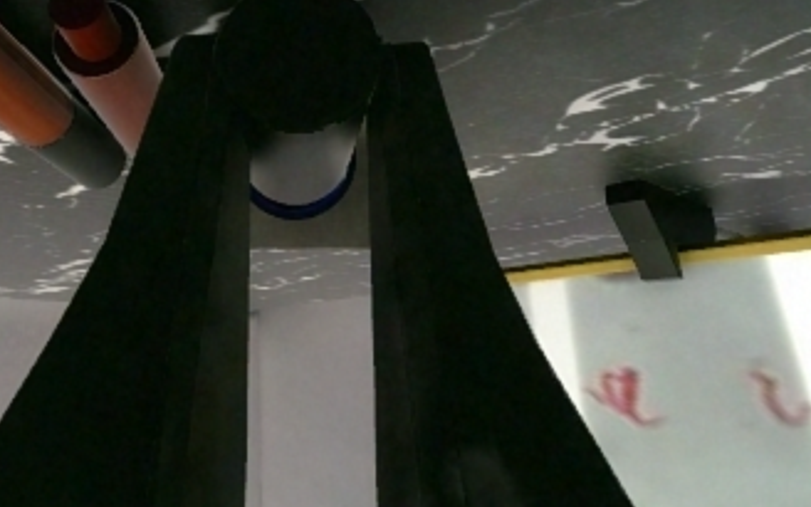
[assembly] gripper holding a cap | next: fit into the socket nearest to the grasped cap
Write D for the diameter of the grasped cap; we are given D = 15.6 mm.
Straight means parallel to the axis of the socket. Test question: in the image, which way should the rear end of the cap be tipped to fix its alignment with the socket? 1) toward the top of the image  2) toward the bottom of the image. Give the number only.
2
